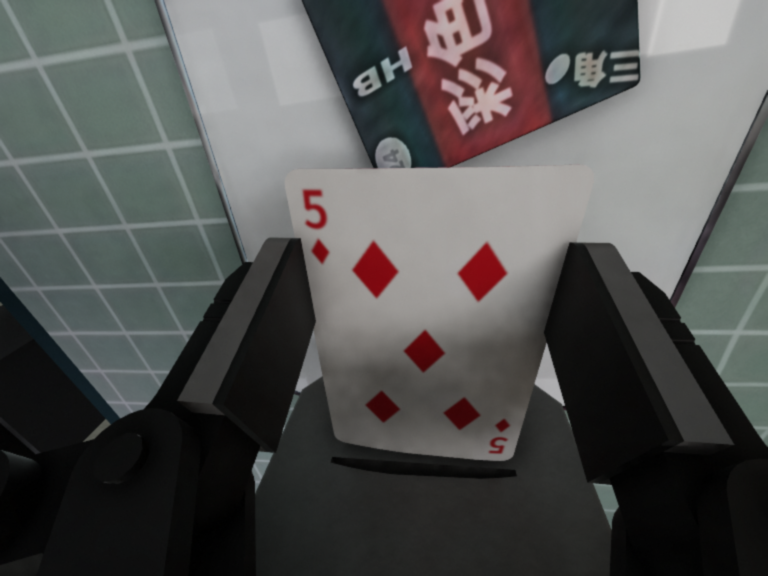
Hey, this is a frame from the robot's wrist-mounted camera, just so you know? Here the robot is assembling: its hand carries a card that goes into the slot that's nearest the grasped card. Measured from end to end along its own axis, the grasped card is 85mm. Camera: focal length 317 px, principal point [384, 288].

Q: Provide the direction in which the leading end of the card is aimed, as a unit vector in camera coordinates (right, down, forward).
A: [0.03, 0.85, 0.52]
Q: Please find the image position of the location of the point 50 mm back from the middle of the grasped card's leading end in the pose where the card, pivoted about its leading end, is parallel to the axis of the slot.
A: [413, 326]
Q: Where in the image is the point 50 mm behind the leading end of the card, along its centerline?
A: [425, 326]
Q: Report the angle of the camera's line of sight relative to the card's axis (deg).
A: 31°
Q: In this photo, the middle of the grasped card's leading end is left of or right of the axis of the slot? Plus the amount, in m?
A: 0.000 m
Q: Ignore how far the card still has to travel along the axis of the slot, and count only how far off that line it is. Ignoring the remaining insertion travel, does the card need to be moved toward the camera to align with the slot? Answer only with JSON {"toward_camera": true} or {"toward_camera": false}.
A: {"toward_camera": true}
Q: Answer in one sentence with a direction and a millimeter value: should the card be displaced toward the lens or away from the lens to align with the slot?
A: It should be displaced 3 mm toward the lens.
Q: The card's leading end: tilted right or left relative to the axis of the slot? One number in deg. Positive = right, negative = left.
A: -3
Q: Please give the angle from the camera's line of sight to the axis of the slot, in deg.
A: 29°
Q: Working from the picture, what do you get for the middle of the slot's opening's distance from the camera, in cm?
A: 11.5 cm
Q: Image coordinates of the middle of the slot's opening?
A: [419, 469]
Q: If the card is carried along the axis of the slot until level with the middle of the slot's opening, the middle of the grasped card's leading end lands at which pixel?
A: [420, 459]
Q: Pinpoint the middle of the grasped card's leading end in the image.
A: [419, 452]
